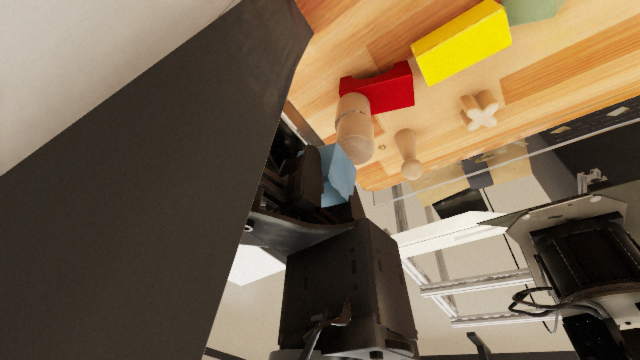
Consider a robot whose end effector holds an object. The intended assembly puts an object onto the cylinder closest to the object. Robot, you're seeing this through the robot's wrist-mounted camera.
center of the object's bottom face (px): (328, 160)
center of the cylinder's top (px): (354, 151)
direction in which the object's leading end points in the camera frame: [0.21, -0.81, 0.54]
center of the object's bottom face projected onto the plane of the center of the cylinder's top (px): (329, 145)
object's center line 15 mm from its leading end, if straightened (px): (326, 175)
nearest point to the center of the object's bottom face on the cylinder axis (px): (354, 166)
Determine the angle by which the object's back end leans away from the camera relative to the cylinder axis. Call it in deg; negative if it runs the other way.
11
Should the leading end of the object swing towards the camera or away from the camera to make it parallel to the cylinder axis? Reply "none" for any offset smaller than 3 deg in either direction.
away
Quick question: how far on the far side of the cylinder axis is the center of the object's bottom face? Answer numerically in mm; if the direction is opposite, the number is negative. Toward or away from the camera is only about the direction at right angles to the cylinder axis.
-4.2
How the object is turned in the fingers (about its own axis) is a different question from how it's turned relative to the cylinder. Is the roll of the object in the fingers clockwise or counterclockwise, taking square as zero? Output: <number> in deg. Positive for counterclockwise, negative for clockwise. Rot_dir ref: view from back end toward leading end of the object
-10
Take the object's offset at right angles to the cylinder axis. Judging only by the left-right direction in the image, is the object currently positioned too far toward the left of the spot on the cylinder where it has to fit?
Yes
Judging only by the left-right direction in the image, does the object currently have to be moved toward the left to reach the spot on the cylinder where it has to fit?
No
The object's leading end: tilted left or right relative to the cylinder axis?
right
